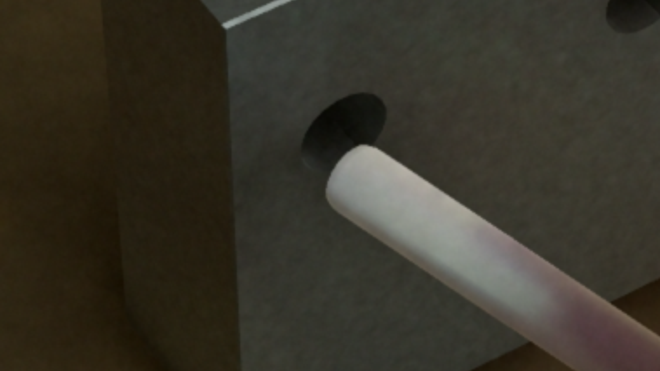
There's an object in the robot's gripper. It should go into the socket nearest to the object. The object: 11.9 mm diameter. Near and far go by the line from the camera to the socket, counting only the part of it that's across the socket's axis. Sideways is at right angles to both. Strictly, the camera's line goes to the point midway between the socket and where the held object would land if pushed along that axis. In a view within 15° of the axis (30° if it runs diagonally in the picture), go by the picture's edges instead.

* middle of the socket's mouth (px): (343, 132)
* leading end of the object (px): (346, 173)
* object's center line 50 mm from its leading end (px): (585, 332)
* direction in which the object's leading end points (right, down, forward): [-0.70, -0.47, 0.54]
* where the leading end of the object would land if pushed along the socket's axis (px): (312, 133)
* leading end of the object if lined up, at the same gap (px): (377, 172)
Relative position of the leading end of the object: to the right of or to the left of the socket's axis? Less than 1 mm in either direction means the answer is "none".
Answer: left
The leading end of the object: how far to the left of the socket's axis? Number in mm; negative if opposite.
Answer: 4
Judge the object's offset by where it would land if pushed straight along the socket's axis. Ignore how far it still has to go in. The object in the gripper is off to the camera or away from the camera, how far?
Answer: To the camera, 5 mm.
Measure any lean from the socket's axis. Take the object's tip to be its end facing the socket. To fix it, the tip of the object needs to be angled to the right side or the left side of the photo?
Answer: It needs to be angled to the right side.
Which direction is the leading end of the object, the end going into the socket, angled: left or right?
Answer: left
